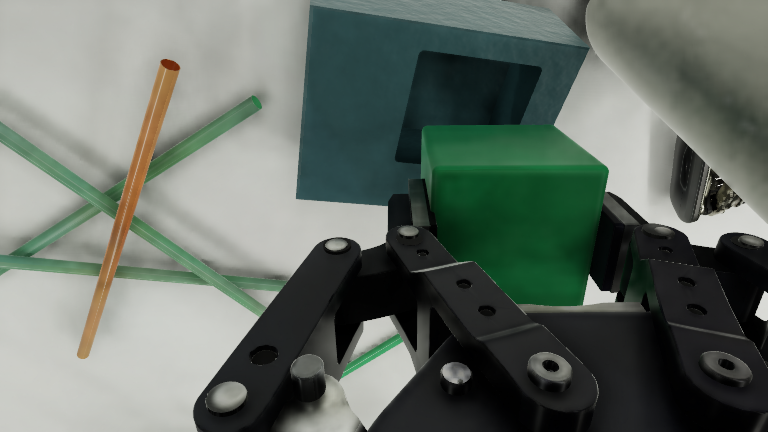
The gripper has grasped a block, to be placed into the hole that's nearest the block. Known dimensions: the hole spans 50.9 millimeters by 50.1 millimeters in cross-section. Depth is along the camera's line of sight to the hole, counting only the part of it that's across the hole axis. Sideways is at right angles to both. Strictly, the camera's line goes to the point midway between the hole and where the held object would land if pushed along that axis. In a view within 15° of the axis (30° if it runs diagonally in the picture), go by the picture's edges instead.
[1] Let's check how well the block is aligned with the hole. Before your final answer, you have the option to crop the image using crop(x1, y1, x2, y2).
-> crop(250, 0, 610, 360)
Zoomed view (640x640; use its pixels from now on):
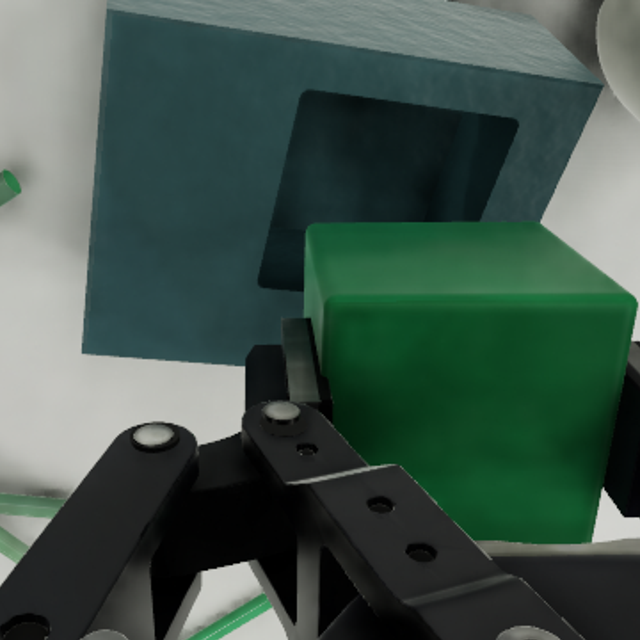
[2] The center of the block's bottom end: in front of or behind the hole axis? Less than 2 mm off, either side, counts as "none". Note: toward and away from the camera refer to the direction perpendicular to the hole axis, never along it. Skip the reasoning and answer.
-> Behind
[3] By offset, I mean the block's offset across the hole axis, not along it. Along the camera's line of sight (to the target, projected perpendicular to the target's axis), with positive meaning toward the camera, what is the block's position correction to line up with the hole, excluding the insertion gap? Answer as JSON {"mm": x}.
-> {"mm": 14.7}
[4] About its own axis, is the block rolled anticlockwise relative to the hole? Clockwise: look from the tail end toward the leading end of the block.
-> Yes
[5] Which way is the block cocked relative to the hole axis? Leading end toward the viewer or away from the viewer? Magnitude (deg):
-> 18 deg away
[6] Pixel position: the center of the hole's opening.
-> x=380, y=208
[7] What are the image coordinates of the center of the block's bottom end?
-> x=414, y=332
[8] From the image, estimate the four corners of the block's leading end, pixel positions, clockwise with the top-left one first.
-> x=305, y=221, x=541, y=219, x=511, y=431, x=301, y=432
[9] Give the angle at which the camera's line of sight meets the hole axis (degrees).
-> 33
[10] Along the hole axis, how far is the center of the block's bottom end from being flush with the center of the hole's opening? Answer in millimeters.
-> 28.1 mm
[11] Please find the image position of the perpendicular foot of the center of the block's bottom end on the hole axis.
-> x=410, y=276
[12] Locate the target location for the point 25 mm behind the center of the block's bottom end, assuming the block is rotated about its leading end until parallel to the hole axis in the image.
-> x=445, y=409
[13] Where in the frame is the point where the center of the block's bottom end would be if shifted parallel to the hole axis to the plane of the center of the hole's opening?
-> x=386, y=261
